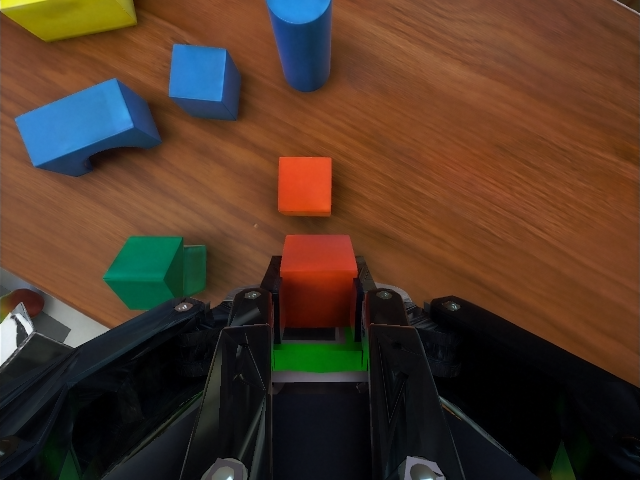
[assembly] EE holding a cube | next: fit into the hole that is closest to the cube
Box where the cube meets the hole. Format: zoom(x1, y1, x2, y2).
zoom(240, 210, 410, 380)
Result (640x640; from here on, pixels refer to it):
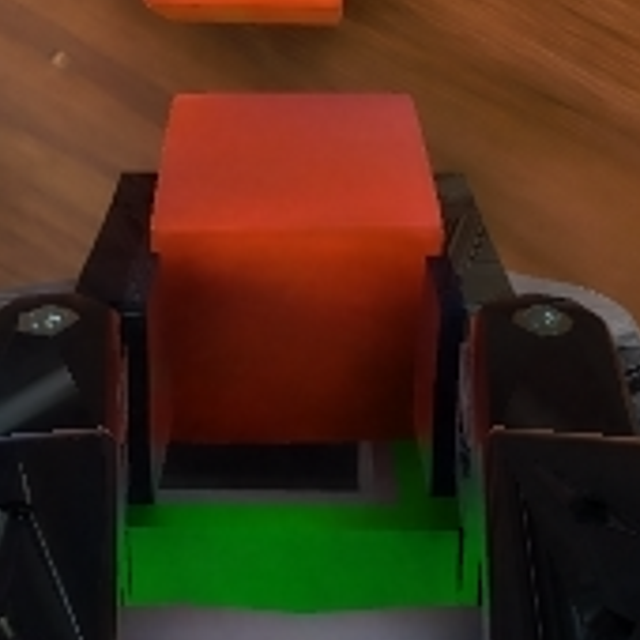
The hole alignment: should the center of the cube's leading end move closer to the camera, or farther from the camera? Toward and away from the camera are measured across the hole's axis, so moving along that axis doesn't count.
closer
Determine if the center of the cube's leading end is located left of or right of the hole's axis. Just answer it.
right
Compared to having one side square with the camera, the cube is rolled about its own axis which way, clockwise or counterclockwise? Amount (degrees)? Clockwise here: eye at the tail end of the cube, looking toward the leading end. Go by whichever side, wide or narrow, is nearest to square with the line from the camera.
1° counterclockwise
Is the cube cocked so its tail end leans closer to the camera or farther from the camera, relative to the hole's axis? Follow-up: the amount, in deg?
14° closer
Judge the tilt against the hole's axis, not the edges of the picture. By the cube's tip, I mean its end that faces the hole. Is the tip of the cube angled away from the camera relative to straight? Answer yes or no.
yes
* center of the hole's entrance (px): (238, 416)
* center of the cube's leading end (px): (292, 355)
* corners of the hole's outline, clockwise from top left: (130, 355), (361, 358), (375, 492), (83, 488)
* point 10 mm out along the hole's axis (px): (238, 336)
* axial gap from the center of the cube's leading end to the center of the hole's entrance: 4 mm
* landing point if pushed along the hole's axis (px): (291, 388)
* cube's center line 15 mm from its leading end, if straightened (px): (293, 238)
